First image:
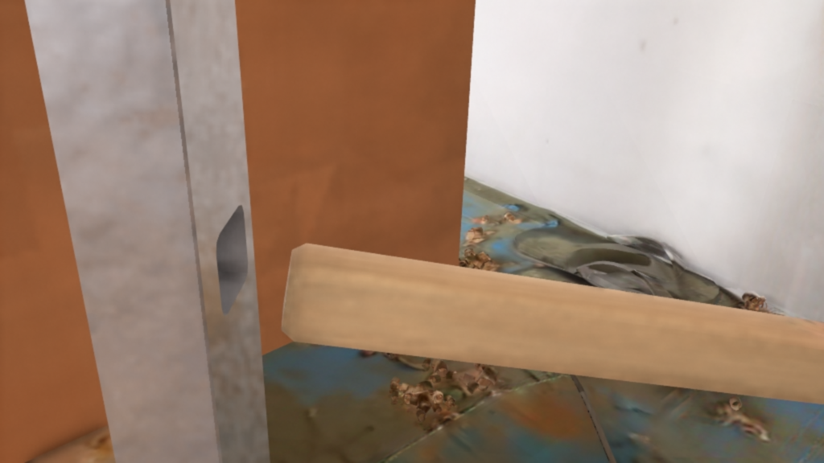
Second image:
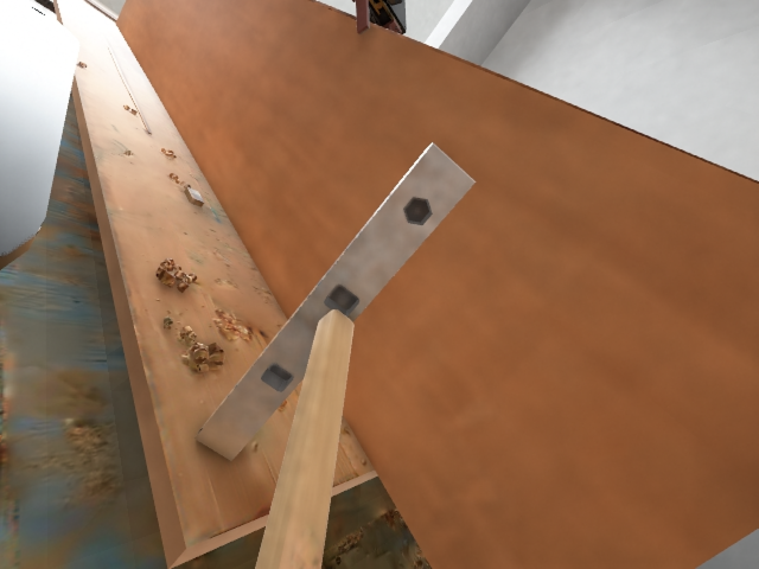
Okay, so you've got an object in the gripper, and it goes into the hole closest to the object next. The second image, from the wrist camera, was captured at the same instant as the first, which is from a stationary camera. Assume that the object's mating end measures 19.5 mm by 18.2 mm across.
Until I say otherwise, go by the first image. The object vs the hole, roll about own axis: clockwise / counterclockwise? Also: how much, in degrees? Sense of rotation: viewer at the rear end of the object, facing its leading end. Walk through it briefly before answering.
Across its leading end, its midline runs from [281, 321] to [292, 255]
Matched to the hole, that would run from [281, 319] to [292, 257]
So it's rolled about 7° clockwise
Final answer: Clockwise, 7 deg
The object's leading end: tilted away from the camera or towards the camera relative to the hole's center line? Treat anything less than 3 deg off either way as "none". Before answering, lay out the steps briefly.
If it were straight, the object would be seen about 78° from end-on
It's seen about 92° from end-on
Its rear end leans 92 - 78 = 14° away from the camera, so its leading end points towards the camera
Final answer: Towards
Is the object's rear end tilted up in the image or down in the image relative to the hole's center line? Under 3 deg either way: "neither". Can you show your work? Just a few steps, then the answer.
Leading end at [286, 288]
50 mm back along its center line: [498, 317]
If it were straight, that would be at [510, 301]
The difference has a component of 17.7 px down in the image
At about 4.38 px/mm, that's 17.7 / 4.38 = 4.0 mm
Its rear end leans asin(4.0 / 50) = 5° that way, so its leading end points up in the image
Final answer: Down
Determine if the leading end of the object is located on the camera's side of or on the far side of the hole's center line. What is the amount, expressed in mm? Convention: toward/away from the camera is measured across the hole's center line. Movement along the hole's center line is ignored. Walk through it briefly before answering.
The first image: leading end at [286, 288], hole at [233, 259]
The second image: leading end at [336, 321], hole at [341, 301]
Let g be the gap along the axis, d the offset away from the first image's camera, and s the offset downward in the first image
s ≈ 5.9 mm
In the first image it looks 12.1 mm out along the axis: 0.96 g + 0.28 d - 0.01 s = 12.1
In the second image it looks 1.4 mm across the axis (right is positive): 0.65 d - 0.76 s = 1.4
Solving: g = 10.0 mm, d = 9.1 mm
Final answer: Far side, 9.1 mm
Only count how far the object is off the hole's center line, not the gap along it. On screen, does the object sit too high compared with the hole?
No
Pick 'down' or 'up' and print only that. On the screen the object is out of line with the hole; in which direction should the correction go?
up
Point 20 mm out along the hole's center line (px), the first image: [325, 264]
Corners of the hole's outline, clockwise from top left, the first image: [242, 199], [248, 274], [223, 322], [214, 240]
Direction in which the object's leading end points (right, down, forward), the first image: [-0.97, -0.15, -0.18]
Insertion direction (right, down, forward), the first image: [-1.00, -0.05, 0.05]
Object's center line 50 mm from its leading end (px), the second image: [325, 378]
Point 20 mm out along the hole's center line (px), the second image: [337, 312]
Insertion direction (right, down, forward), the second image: [0.02, -0.30, 0.95]
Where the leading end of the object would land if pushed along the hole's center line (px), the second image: [338, 315]
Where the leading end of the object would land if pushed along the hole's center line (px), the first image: [242, 286]
